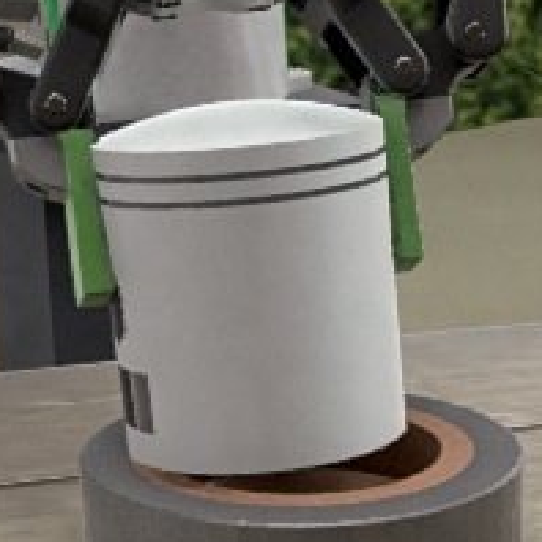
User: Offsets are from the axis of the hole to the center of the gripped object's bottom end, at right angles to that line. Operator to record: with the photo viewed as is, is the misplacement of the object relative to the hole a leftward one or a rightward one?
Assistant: Leftward
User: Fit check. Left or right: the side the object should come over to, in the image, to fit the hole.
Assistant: Right
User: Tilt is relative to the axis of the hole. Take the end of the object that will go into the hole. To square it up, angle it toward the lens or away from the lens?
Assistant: Away from the lens
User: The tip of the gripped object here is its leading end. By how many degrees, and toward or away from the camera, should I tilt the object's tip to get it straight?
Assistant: 4 degrees, away from the camera.
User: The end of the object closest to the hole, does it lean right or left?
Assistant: It leans right.
